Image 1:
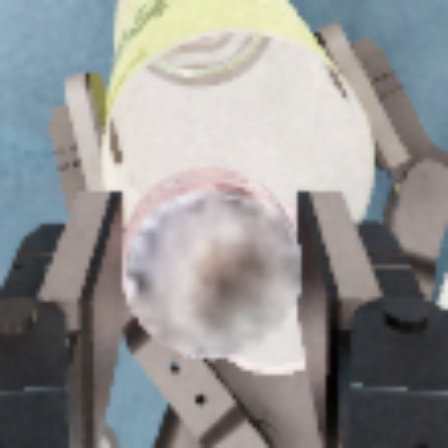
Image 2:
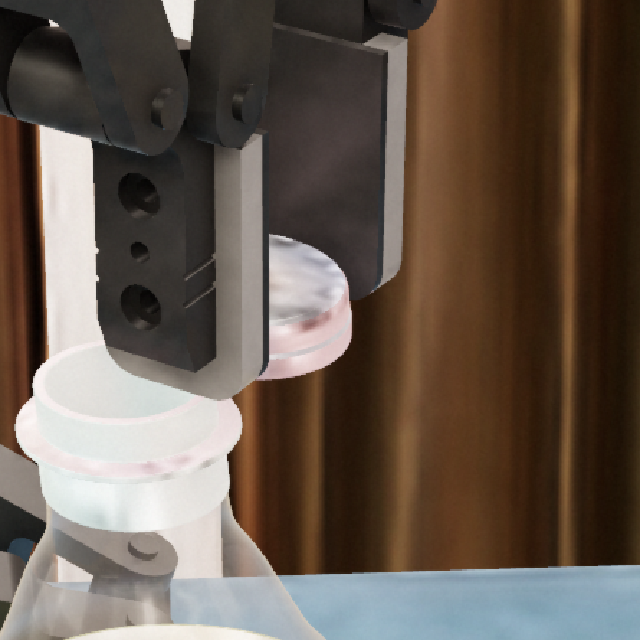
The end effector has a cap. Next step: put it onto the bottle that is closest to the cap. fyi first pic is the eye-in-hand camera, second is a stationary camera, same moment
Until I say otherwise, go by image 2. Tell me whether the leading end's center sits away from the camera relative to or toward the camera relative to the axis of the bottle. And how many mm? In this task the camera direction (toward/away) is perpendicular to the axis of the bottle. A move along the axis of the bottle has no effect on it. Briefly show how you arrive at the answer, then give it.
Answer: Image 2: leading end at [247, 328], bottle at [123, 379]
Image 1: leading end at [209, 252], bottle at [275, 307]
Let g be the gap along the axis, d the offset away from image 2's camera, and s the offset to the right in image 2
s ≈ 17.0 mm
In image 2 it looks 6.3 mm out along the axis: 0.88 g + 0.48 d - 0.01 s = 6.3
In image 1 it looks -9.0 mm across the axis (right is positive): -0.9 d - 0.43 s = -9.0
Solving: g = 6.3 mm, d = 1.9 mm
Answer: Away, 1.9 mm

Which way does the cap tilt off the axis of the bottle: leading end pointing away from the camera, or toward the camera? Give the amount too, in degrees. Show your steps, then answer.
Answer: If it were straight, the cap would be seen about 62° from end-on
It's seen about 61° from end-on
Its back end leans 62 - 61 = 1° toward the camera, so its leading end points away from the camera
Answer: Away, 1 degree

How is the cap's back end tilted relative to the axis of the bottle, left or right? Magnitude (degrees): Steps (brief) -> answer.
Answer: Leading end at [247, 328]
10 mm back along its center line: [252, 263]
If it were straight, that would be at [246, 262]
The difference has a component of 5.5 px right
At about 7.41 px/mm, that's 5.5 / 7.41 = 0.7 mm
Its back end leans asin(0.7 / 10) = 4° that way, so its leading end points left
Answer: Right, 4 degrees
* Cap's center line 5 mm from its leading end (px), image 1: [209, 265]
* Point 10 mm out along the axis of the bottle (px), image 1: [280, 339]
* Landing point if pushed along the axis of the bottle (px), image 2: [248, 369]
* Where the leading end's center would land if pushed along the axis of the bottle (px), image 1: [209, 235]

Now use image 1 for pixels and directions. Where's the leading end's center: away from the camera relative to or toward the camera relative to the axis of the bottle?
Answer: Toward

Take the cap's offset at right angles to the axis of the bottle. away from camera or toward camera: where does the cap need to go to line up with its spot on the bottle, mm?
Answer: away from camera, 14.0 mm
